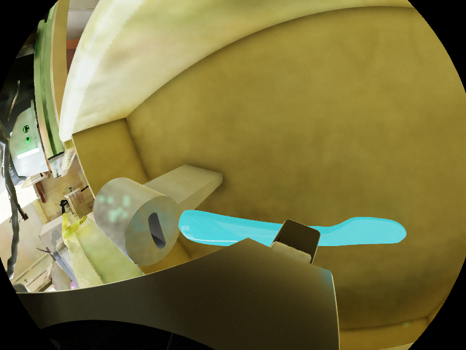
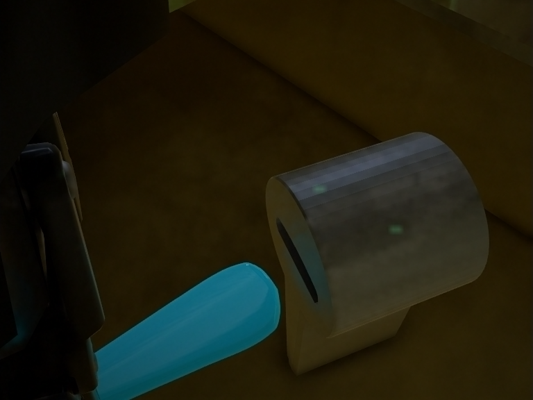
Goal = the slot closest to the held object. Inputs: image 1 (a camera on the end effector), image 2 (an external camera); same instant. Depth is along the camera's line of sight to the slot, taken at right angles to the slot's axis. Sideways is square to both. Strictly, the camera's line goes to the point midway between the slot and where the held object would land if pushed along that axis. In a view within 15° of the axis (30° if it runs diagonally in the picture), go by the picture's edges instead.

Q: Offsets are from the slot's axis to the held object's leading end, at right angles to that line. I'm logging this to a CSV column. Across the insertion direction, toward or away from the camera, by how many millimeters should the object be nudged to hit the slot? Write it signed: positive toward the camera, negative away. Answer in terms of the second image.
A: 14
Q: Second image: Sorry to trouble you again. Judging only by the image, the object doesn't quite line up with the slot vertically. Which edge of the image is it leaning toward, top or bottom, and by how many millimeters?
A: Bottom, 6 mm
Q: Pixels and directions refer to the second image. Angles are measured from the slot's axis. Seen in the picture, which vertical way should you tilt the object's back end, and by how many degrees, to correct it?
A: Up, 9°
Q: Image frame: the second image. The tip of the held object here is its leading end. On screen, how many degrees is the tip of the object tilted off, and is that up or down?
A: 9°, up
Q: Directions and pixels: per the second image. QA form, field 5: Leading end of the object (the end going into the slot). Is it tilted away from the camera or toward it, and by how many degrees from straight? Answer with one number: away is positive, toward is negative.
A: -16°
